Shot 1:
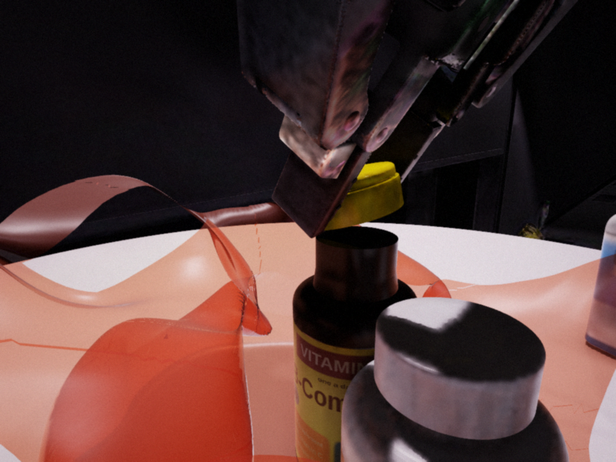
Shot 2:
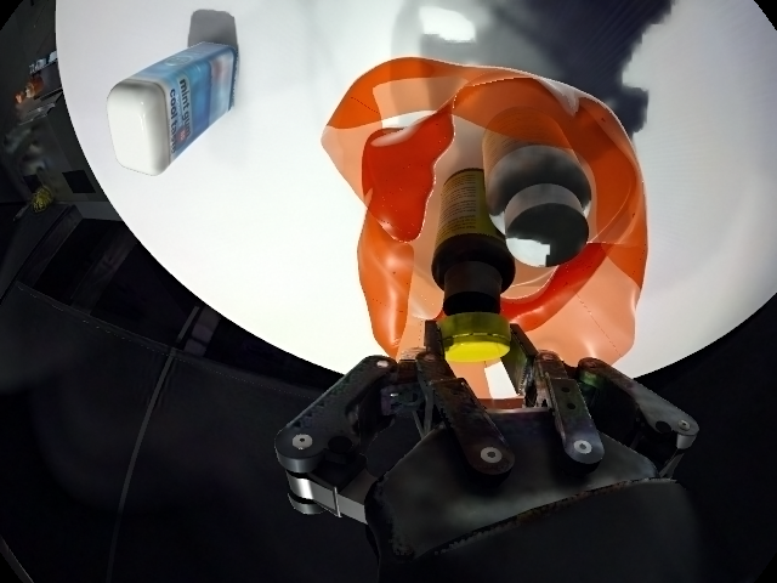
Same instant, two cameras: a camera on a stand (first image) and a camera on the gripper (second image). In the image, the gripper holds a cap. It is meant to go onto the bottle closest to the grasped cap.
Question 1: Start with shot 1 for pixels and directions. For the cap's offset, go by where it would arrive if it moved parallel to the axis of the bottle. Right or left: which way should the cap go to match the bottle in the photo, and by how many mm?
Right, 2 mm
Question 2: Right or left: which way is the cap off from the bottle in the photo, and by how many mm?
Left, 2 mm
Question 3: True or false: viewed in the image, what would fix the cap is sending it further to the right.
True
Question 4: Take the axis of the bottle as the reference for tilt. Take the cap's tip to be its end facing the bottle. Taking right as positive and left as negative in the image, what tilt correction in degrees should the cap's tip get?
-14°
